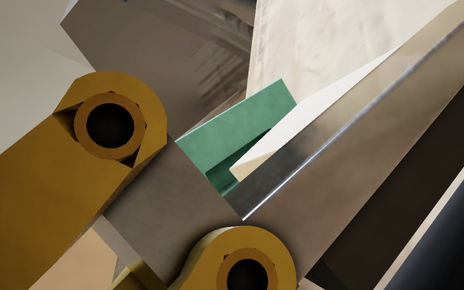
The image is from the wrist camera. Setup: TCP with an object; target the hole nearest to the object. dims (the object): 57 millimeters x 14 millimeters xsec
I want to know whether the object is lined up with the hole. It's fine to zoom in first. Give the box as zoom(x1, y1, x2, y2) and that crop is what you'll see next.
zoom(170, 60, 350, 240)
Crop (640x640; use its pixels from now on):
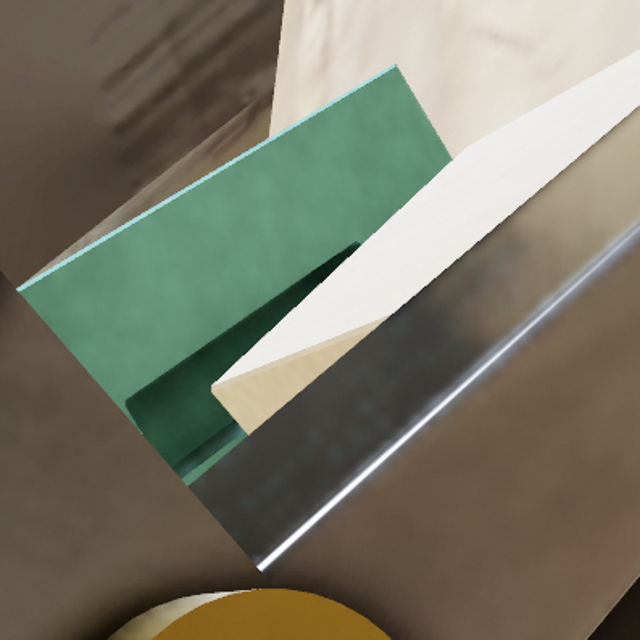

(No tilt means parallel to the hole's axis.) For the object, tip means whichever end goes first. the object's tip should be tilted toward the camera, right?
yes

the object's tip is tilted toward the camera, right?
no

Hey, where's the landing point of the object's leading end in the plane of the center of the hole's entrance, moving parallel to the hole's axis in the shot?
x=249, y=353

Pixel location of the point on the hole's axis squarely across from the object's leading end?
x=398, y=300

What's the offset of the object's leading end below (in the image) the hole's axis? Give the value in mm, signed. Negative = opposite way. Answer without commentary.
-2

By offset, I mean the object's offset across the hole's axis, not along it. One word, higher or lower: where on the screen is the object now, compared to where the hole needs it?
higher

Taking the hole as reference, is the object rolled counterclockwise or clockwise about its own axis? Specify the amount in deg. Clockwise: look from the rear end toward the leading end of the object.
Counterclockwise, 9°

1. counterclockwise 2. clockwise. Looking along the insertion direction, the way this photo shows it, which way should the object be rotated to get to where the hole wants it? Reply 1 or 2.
2

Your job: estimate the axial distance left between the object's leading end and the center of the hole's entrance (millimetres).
33 mm

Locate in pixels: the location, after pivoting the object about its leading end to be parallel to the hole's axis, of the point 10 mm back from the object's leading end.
x=418, y=279

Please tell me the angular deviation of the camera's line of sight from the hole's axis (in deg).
38°

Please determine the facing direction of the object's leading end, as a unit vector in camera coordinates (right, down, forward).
[-0.34, 0.18, 0.92]

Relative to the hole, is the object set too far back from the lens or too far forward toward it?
Too far forward toward the lens, 4 mm.

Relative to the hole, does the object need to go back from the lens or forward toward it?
Back from the lens, 4 mm.

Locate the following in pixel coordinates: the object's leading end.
x=374, y=298

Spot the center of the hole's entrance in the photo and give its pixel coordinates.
x=271, y=354
